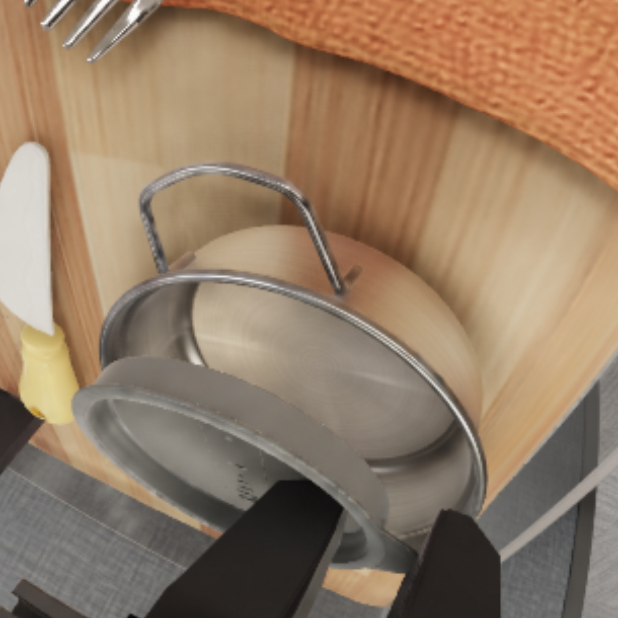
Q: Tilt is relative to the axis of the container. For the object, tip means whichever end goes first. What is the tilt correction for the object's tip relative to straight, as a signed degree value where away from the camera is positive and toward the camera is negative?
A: +7.4°
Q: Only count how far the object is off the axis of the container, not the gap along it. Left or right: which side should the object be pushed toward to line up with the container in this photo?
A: right
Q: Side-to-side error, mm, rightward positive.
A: -5.6 mm
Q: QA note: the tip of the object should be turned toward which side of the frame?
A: Right
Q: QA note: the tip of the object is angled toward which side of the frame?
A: Left
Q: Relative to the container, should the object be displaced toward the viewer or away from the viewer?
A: Away from the viewer
